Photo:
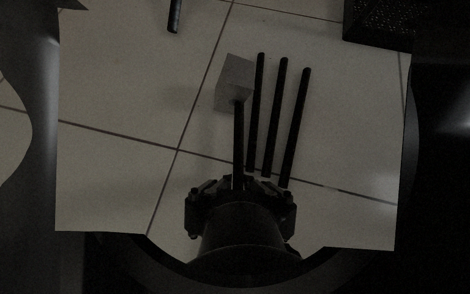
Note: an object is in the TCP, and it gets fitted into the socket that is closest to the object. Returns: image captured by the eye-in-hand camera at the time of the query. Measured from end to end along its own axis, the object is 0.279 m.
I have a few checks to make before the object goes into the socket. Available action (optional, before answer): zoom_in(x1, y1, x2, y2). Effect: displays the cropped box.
zoom_in(190, 60, 290, 160)
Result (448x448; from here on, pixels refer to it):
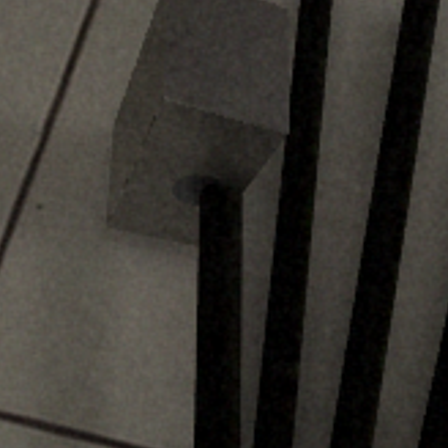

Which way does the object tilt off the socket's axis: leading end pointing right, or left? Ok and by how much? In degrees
0 deg

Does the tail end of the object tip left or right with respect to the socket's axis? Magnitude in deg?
0 deg
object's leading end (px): (221, 195)
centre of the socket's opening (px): (199, 190)
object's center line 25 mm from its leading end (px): (220, 249)
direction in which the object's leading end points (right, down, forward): [0.02, -0.96, 0.27]
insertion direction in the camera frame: [0.03, -0.96, 0.28]
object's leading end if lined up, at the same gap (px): (199, 194)
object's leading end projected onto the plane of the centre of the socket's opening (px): (221, 190)
